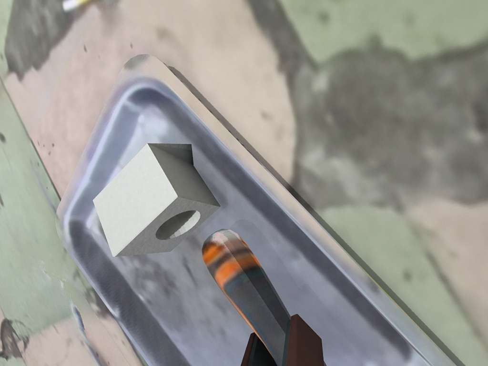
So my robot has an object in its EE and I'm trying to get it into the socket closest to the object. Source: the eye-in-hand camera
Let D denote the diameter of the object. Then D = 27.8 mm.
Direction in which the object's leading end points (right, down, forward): [-0.59, -0.79, 0.18]
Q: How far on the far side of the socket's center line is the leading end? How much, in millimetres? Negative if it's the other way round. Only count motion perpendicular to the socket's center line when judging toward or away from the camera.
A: 1
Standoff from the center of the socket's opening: 16 mm
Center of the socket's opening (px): (179, 225)
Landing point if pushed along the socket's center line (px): (199, 213)
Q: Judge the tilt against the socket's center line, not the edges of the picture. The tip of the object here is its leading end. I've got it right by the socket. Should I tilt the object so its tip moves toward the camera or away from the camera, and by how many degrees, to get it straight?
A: Tip away from the camera, 14°
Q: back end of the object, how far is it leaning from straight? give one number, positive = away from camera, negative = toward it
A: +14°
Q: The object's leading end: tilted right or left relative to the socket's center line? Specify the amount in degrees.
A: 4° left
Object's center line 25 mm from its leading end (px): (235, 268)
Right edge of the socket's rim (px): (200, 213)
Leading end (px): (212, 234)
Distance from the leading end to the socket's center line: 15 mm
